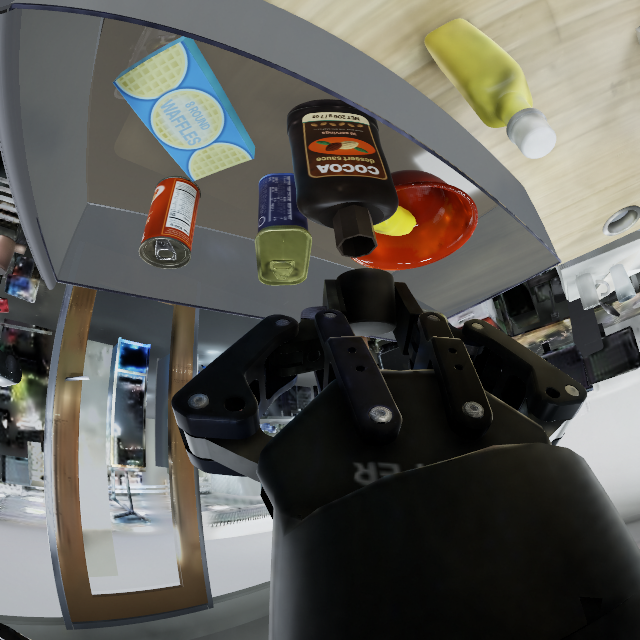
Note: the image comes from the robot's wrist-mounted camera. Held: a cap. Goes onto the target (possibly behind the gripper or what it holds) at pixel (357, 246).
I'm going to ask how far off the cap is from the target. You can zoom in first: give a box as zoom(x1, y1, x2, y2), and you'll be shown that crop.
zoom(280, 170, 500, 390)
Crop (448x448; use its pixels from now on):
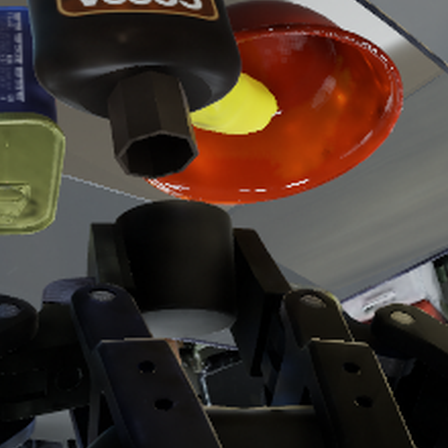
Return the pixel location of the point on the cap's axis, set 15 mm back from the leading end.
[174, 280]
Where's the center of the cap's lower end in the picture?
[172, 224]
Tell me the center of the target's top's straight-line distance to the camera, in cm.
20.2 cm
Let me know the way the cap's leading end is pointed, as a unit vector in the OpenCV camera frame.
[0.01, -0.96, 0.28]
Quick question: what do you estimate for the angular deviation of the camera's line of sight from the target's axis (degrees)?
56 degrees
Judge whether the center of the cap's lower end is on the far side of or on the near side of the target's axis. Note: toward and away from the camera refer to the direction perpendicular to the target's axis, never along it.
near side
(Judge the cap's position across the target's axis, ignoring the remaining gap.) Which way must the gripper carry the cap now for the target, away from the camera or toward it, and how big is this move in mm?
Away from the camera, 16.0 mm.
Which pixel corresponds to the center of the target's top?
[157, 156]
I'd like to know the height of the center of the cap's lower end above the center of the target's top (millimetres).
32.4 mm
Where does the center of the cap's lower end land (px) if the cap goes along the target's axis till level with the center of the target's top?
[154, 124]
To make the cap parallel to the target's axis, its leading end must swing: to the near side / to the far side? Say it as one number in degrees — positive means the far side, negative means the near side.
5
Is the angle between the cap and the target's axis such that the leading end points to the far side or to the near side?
near side
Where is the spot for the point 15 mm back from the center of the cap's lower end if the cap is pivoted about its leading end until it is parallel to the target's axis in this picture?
[181, 277]
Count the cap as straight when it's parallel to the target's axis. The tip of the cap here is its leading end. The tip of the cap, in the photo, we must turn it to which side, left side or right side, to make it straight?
left
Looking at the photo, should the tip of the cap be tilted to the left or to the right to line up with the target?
To the left.
